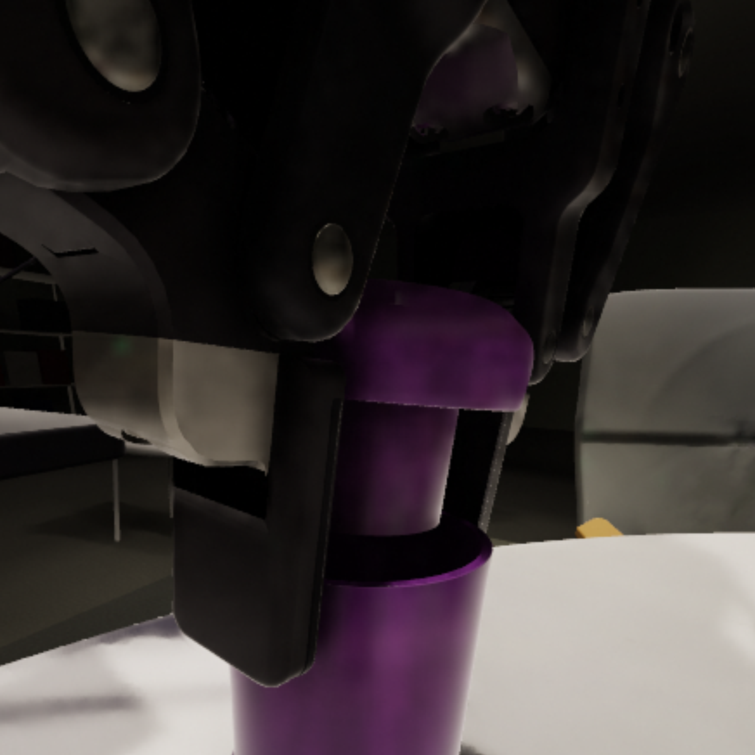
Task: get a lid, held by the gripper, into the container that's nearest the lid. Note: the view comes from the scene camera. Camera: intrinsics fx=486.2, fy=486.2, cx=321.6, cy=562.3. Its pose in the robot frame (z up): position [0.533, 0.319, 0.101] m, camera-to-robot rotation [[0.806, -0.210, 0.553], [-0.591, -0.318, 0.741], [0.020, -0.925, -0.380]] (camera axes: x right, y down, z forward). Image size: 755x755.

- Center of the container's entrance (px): (355, 530)
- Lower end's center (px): (349, 508)
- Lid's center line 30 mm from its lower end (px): (371, 302)
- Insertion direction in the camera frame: [-0.02, 0.92, 0.38]
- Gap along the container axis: 3.1 mm
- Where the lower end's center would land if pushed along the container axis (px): (348, 526)
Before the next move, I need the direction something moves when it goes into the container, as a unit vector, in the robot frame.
[0.00, 0.00, -1.00]
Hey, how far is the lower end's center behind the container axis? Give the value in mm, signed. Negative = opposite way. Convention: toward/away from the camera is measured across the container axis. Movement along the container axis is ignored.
+2.0
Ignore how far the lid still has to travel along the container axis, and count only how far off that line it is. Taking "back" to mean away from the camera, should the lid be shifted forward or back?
forward
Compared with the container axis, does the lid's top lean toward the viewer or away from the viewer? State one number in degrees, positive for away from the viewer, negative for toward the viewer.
+2.0
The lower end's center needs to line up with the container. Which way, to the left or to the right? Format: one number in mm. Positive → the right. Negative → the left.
+1.1
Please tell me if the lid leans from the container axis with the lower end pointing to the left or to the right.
Left
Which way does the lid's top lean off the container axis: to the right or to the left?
Right
